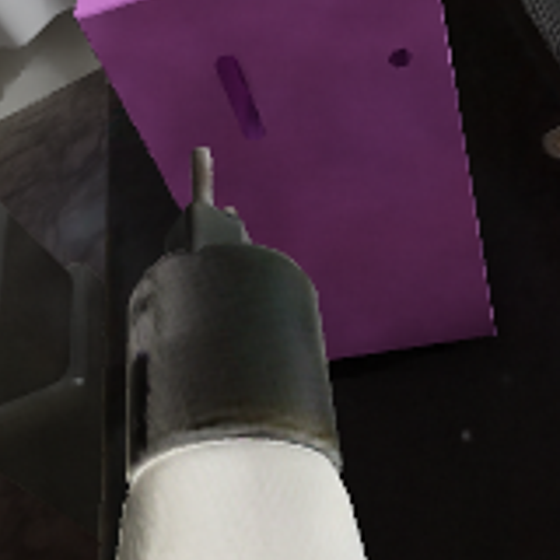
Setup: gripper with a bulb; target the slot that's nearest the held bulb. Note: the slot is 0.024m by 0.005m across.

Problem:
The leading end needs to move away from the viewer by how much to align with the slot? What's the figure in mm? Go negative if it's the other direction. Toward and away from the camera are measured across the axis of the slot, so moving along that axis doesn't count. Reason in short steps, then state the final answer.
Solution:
Leading end at (214, 183), slot at (241, 99)
Gap along the axis ≈ 19.8 mm
Pushed straight in, it lands at (217, 118)
Its miss has a component of 19.3 px away from the viewer
Scale that way ≈ 3.61 px/mm
Offset = 19.3 / 3.61 = 5.3 mm
Answer: -5.3
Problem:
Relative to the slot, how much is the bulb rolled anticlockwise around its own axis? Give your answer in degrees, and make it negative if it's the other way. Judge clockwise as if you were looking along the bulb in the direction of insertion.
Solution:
-2
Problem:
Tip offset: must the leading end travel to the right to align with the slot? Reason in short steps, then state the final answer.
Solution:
Leading end at (214, 183), slot at (241, 99)
Gap along the axis ≈ 19.8 mm
Pushed straight in, it lands at (217, 118)
Its miss has a component of 22.8 px to the left
Scale that way ≈ 4.64 px/mm
Offset = 22.8 / 4.64 = 4.9 mm
Answer: yes
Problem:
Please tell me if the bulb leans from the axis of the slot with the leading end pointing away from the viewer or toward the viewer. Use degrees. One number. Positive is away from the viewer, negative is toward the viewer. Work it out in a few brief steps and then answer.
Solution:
Leading end at (214, 183)
50 mm back along its center line: (230, 405)
If it were straight, that would be at (205, 399)
The difference has a component of 6.0 px away from the viewer
At about 3.07 px/mm, that's 6.0 / 3.07 = 2.0 mm
Its rear end leans asin(2.0 / 50) = 2° that way, so its leading end points toward the viewer
Answer: -2
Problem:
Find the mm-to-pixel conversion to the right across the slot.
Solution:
4.7
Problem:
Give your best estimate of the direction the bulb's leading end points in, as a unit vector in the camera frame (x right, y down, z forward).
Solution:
[-0.03, -0.79, 0.61]
